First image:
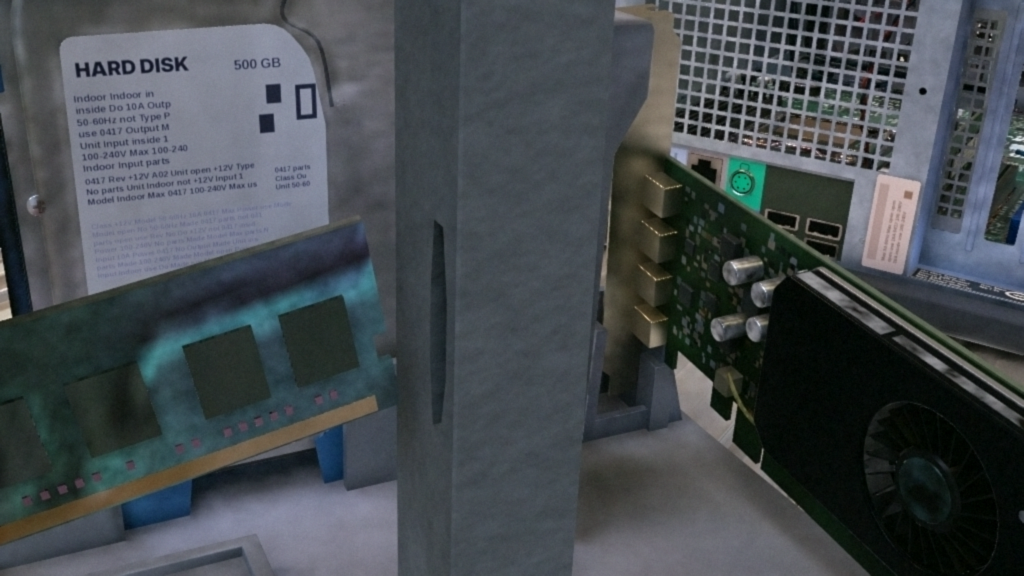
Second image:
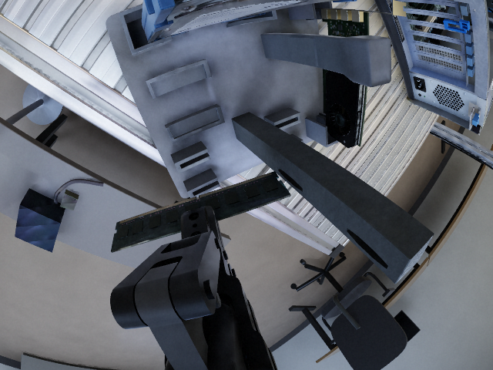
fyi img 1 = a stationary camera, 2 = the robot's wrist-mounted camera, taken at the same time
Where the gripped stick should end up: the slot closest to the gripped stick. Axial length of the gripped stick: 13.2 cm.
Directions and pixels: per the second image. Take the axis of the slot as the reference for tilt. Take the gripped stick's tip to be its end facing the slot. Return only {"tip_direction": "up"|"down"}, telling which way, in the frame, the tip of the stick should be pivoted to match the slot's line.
{"tip_direction": "up"}
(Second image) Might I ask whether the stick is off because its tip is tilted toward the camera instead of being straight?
Yes
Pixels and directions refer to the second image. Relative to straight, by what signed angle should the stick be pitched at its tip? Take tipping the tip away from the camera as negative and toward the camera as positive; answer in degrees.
-7°
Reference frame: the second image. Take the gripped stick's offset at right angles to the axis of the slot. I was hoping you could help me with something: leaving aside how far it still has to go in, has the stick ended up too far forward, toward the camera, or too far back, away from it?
forward
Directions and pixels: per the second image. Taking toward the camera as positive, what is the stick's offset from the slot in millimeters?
4.0 mm
